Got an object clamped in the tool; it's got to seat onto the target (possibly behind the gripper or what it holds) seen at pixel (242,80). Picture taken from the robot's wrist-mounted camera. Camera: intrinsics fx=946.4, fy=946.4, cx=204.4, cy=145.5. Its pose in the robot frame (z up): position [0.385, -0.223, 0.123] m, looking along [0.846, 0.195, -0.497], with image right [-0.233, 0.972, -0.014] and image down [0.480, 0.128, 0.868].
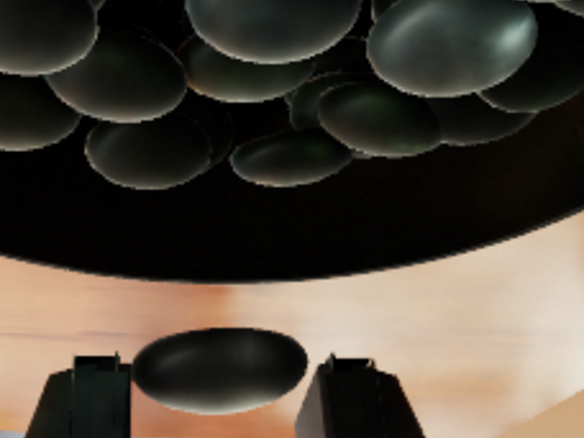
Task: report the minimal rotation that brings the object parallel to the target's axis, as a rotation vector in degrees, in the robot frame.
[4, 1, 0]
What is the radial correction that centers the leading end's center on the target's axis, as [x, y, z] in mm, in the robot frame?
[1.3, 3.6, 0.0]
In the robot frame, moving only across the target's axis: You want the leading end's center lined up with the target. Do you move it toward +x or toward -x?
+x
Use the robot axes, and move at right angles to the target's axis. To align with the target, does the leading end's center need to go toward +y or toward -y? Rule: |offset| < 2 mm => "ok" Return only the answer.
+y
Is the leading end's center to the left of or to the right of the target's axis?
left
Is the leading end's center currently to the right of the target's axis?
no
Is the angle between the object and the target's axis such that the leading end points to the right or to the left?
left
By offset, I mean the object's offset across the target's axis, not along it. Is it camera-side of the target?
Yes.
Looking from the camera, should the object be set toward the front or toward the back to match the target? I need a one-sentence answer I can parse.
It should be set toward the back.
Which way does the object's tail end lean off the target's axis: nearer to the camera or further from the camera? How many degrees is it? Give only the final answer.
0 degrees
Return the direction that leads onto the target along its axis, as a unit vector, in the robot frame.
[0.00, 0.00, -1.00]
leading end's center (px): (218, 352)
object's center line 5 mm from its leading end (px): (221, 393)
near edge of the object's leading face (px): (217, 322)
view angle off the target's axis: 56 degrees
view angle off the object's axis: 73 degrees
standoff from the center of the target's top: 40 mm
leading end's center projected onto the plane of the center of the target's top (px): (220, 72)
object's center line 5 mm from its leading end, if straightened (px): (218, 393)
